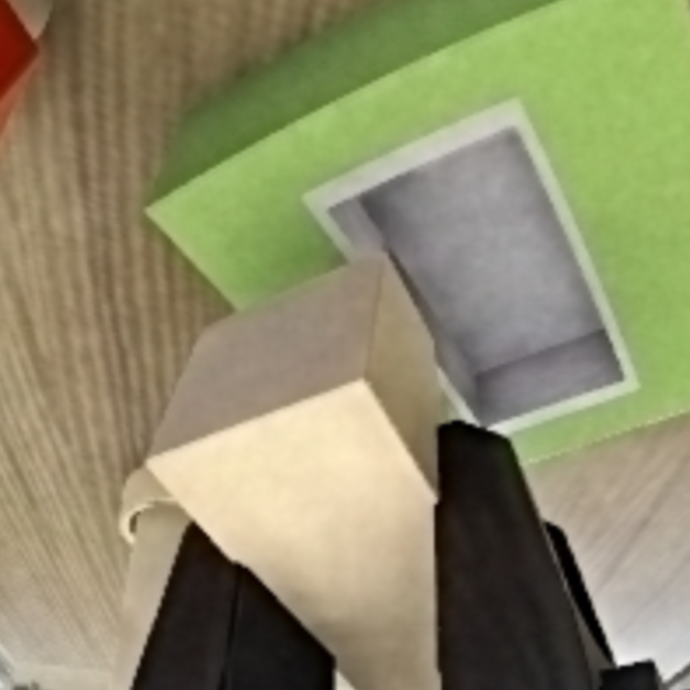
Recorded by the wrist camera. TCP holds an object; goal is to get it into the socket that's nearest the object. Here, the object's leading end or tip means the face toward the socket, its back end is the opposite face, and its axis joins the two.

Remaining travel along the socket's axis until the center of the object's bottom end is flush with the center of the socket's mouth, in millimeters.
35.2 mm

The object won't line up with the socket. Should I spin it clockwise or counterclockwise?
Spin it 2° counterclockwise.

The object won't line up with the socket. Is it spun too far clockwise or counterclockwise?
It's spun 2° too far clockwise.

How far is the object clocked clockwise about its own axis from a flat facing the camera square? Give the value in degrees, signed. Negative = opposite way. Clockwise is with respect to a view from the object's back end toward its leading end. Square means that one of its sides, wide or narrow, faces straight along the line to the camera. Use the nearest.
-31

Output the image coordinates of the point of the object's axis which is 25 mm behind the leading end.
[375, 571]

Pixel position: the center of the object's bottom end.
[389, 447]

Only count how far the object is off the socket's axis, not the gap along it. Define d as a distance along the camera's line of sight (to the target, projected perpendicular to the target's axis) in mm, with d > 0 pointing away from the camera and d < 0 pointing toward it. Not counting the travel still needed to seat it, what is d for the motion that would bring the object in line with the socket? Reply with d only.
3.6

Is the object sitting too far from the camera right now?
No

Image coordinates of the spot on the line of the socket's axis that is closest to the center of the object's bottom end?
[523, 447]

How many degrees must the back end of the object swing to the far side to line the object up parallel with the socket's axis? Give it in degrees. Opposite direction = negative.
+12

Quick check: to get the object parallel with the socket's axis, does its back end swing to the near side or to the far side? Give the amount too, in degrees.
Far side, 12°

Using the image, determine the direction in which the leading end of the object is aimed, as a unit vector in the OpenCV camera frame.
[0.08, -0.67, 0.73]

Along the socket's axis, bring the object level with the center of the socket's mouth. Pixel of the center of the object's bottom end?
[384, 301]

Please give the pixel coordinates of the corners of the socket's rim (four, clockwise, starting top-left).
[325, 209], [515, 124], [626, 379], [482, 428]

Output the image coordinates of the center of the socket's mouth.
[497, 302]
